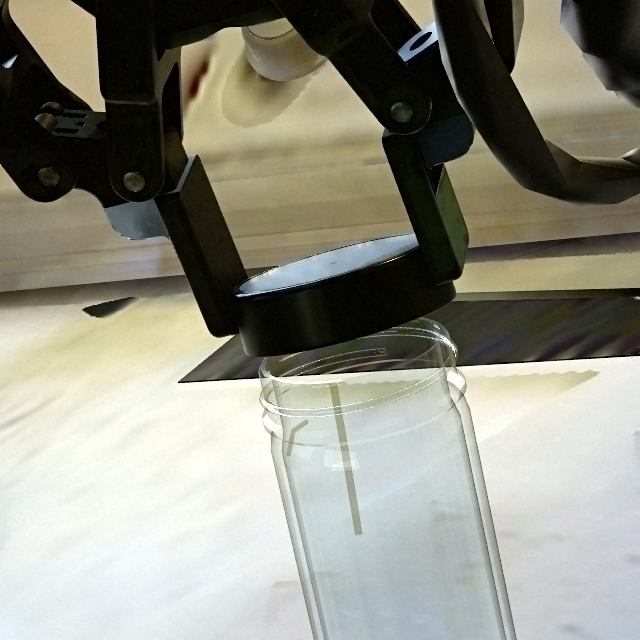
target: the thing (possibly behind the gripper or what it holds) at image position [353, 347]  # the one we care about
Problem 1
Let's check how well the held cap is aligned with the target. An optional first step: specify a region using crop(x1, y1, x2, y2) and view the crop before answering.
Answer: crop(140, 130, 510, 500)
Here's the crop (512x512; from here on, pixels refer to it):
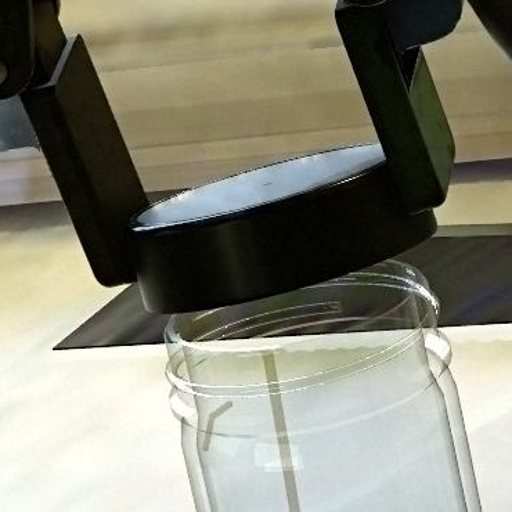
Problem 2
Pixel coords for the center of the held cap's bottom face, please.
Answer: x=291, y=267
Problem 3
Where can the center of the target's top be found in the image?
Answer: x=294, y=301
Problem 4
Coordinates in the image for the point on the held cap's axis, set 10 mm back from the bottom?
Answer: x=275, y=209
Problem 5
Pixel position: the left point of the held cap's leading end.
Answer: x=144, y=307
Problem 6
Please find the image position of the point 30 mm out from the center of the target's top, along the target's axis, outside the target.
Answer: x=260, y=129
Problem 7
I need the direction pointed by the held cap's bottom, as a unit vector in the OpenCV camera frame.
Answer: [0.27, 0.95, 0.15]
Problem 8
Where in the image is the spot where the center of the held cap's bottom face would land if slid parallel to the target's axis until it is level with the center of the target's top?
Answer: x=298, y=300
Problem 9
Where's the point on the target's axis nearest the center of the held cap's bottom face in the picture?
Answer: x=288, y=268
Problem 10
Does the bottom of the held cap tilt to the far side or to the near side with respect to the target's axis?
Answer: near side
